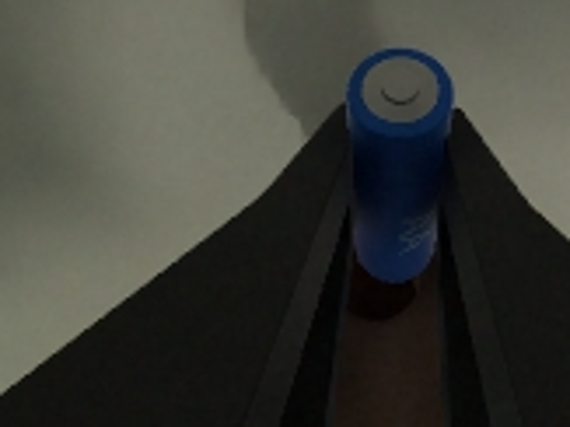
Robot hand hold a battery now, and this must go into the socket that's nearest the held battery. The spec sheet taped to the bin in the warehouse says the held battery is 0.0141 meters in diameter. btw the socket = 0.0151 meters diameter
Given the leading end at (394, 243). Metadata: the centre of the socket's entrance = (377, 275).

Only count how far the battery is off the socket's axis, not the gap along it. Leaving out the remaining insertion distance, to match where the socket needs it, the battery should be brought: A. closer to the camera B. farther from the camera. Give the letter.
A

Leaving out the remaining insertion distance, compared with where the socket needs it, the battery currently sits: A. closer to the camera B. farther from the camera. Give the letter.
B

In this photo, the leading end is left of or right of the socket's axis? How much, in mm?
right, 3.0 mm

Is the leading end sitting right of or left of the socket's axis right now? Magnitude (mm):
right, 3.0 mm

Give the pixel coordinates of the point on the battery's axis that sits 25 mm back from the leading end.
(397, 177)

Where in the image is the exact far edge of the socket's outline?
(378, 232)

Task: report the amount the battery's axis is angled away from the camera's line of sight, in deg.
22°

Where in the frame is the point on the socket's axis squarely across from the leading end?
(377, 271)

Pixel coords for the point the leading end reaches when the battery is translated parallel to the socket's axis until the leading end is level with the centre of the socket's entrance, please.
(394, 247)
